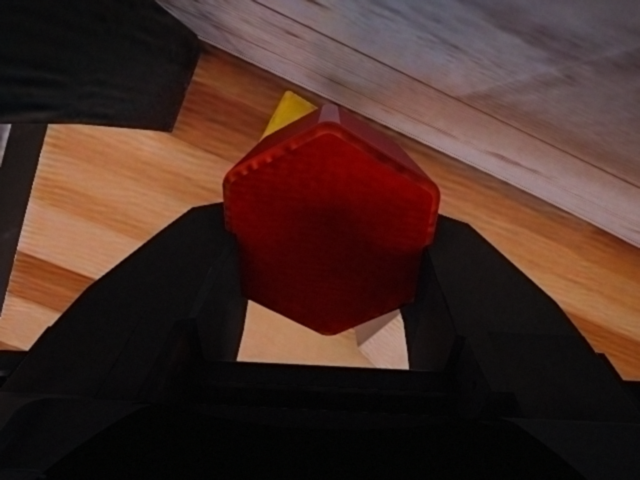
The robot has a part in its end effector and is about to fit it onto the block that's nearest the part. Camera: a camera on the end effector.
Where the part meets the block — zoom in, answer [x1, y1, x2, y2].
[170, 0, 470, 300]
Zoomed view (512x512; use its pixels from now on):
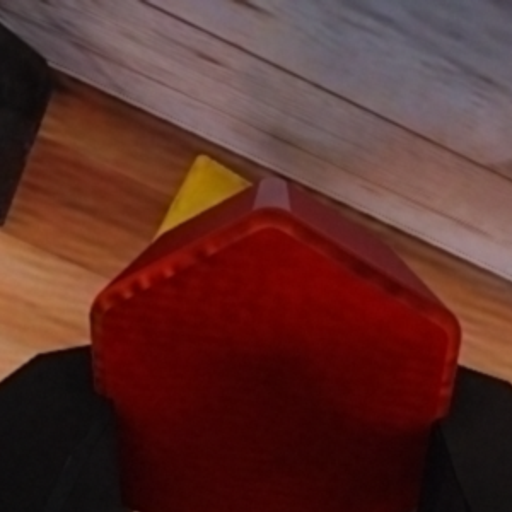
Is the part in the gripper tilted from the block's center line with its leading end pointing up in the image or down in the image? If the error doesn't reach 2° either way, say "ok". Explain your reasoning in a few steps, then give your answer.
Leading end at [272, 313]
30 mm back along its center line: [270, 379]
If it were straight, that would be at [279, 345]
The difference has a component of 34.1 px down in the image
At about 8.22 px/mm, that's 34.1 / 8.22 = 4.1 mm
Its back end leans asin(4.1 / 30) = 8° that way, so its leading end points up in the image
So: Up
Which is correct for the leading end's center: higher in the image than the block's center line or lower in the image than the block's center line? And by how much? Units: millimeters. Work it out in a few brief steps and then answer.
Leading end at [272, 313], block at [231, 275]
Gap along the axis ≈ 6.9 mm
Pushed straight on, it lands at [271, 308]
Its miss has a component of 32.8 px down in the image
Scale that way ≈ 5.9 px/mm
Offset = 32.8 / 5.9 = 5.6 mm
So: Lower, 5.6 mm
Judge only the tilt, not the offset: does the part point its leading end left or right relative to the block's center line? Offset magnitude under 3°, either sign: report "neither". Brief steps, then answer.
Leading end at [272, 313]
30 mm back along its center line: [270, 379]
If it were straight, that would be at [279, 345]
The difference has a component of 8.2 px left
At about 8.36 px/mm, that's 8.2 / 8.36 = 1.0 mm
Its back end leans asin(1.0 / 30) = 2° that way, so its leading end points right
So: neither
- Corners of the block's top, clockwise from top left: [199, 153], [346, 241], [260, 387], [119, 308]
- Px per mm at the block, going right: 5.9
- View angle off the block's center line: 4°
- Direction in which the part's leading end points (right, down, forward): [0.03, -0.40, 0.92]
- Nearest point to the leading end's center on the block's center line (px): [229, 278]
